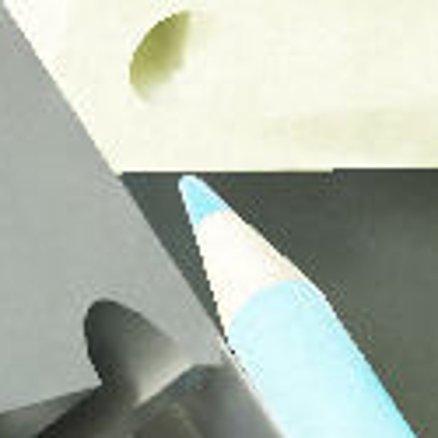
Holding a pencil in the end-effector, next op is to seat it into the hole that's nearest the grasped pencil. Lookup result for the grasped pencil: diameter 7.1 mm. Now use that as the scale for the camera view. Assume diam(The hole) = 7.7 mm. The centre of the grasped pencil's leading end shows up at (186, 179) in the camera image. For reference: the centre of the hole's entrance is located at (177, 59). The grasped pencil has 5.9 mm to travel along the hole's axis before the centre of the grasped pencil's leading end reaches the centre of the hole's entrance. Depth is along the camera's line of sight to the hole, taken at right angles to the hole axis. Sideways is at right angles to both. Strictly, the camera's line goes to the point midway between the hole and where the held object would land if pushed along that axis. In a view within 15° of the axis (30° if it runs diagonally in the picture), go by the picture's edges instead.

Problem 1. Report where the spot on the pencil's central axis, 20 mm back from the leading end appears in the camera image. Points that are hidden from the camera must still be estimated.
(310, 374)
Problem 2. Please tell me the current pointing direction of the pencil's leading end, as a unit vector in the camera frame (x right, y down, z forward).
[-0.49, -0.74, 0.46]
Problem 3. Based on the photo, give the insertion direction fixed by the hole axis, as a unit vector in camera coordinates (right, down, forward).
[-0.60, -0.65, 0.47]
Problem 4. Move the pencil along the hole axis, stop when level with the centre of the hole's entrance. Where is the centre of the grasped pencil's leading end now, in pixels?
(143, 133)
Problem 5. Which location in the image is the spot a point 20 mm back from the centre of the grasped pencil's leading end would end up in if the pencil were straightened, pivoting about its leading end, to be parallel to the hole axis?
(344, 346)
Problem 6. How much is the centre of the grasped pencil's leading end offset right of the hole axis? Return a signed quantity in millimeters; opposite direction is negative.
-5.4
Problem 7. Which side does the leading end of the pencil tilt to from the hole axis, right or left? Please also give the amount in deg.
Right, 8°
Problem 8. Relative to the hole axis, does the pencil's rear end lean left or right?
Left
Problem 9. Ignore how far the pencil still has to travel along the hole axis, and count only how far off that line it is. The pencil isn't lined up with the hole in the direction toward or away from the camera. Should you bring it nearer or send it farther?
Nearer
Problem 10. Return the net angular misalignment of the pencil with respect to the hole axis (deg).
8°
